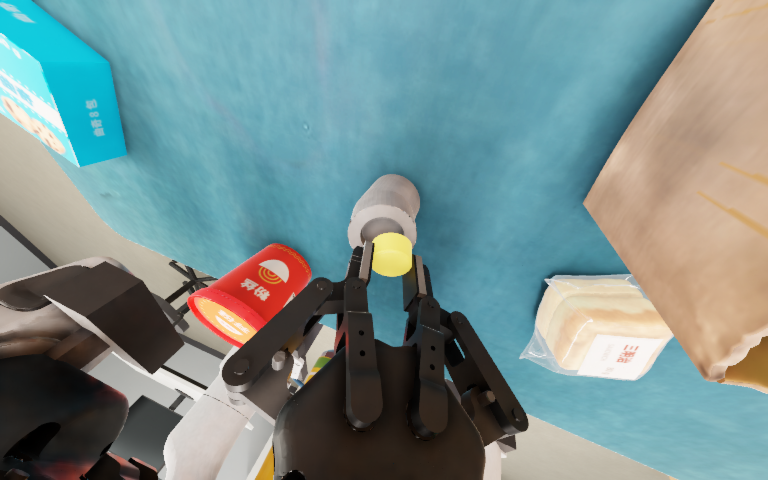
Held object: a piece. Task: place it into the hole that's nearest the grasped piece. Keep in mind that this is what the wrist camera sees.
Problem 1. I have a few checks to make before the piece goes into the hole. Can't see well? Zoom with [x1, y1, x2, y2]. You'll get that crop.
[330, 180, 440, 290]
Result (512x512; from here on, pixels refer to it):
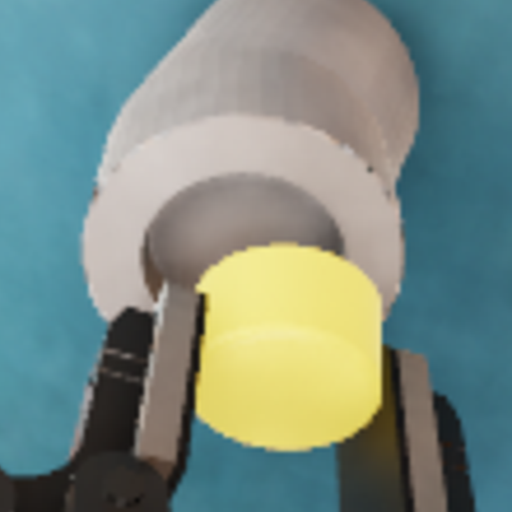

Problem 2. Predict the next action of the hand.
Swing the piece's back end 3.1° to the right and 12.9° toward the viewer, pivoting on its leading end. Move the piece 7.5 mm to the left. Then guide it straight in.

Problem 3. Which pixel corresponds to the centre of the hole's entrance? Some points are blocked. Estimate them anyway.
(243, 263)

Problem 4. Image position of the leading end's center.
(287, 311)

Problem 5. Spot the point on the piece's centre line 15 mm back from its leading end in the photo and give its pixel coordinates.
(282, 384)

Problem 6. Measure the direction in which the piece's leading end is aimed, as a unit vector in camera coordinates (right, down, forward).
[0.07, -0.72, 0.69]

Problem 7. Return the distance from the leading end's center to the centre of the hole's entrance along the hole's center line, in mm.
17.5 mm

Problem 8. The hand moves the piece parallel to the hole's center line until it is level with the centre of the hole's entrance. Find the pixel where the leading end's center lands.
(285, 254)
